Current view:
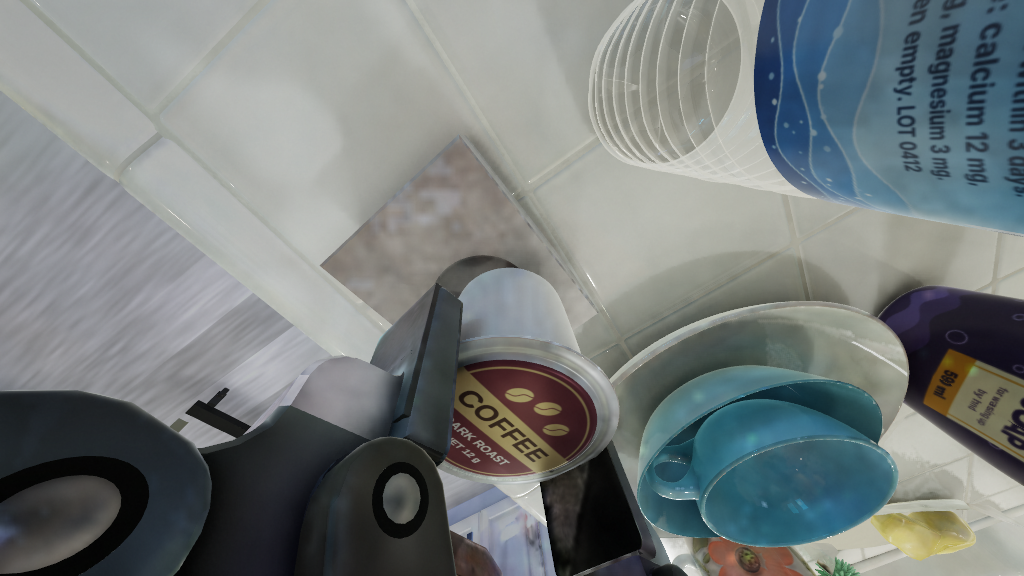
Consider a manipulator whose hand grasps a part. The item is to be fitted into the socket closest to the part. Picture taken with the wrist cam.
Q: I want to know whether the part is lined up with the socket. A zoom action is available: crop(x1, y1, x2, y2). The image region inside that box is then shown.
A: crop(380, 170, 660, 450)
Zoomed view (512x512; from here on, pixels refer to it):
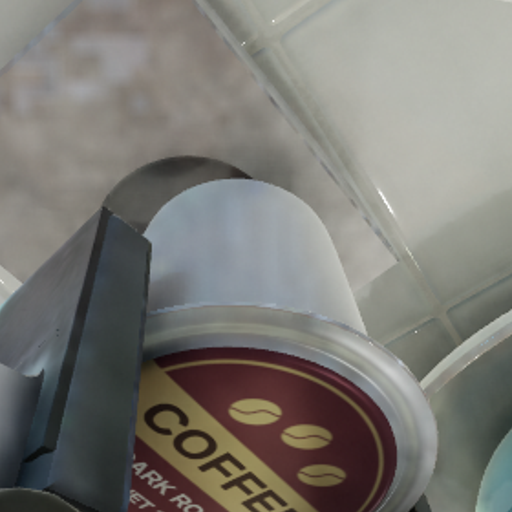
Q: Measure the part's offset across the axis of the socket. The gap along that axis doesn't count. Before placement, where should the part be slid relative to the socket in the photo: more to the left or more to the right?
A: It should be slid more to the left.
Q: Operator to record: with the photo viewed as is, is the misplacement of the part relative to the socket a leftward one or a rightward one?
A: Rightward
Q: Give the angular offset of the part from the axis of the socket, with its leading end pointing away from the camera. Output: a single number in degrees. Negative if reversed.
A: -3
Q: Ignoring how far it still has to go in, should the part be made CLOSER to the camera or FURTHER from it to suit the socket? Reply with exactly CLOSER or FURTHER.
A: FURTHER
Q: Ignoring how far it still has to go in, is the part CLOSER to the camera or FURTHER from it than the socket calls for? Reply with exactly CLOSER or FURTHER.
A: CLOSER
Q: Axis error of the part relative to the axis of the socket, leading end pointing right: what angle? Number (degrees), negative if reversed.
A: 5
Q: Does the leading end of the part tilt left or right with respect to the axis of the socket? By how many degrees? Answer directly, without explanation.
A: 5 deg right
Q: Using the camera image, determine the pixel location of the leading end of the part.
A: [236, 261]
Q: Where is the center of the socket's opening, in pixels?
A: [189, 244]
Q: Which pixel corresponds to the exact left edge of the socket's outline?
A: [94, 251]
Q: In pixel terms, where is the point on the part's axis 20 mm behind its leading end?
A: [235, 329]
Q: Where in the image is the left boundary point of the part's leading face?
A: [142, 263]
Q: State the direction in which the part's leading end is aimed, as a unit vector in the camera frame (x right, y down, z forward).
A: [0.00, -0.49, 0.87]
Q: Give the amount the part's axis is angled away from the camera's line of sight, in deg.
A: 34
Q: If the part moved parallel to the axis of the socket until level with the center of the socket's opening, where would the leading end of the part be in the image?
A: [231, 228]
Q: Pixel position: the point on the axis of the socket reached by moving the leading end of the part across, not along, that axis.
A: [189, 279]
